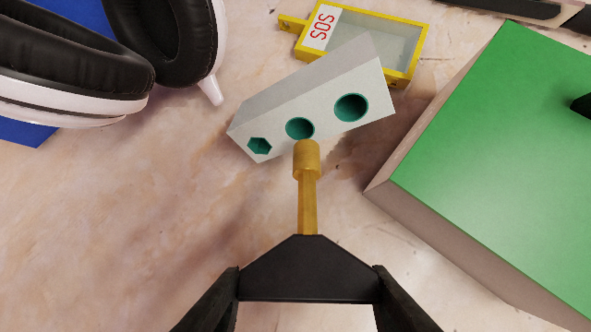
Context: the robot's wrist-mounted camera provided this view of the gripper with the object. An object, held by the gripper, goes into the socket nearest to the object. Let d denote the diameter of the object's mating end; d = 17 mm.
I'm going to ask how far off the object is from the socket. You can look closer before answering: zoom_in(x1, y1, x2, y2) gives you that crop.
zoom_in(200, 70, 390, 260)
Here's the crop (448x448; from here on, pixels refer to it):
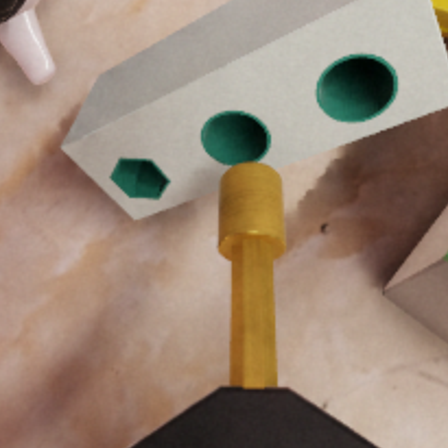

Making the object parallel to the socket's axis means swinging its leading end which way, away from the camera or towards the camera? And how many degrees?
Away, 10°

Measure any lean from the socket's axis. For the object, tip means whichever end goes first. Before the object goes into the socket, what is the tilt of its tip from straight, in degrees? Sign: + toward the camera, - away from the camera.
+10°

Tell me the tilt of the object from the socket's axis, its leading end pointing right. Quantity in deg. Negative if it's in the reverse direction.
-6

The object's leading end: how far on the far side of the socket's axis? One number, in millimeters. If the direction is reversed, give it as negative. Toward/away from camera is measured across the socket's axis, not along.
-2.3
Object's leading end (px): [250, 178]
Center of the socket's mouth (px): [235, 140]
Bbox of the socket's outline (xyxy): [204, 113, 267, 163]
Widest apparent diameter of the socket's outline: 64 px
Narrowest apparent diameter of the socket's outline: 50 px
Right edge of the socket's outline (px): [267, 144]
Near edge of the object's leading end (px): [254, 159]
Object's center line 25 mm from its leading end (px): [251, 260]
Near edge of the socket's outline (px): [238, 113]
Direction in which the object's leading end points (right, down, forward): [0.02, -0.86, 0.51]
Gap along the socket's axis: 18.2 mm
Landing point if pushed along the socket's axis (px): [255, 136]
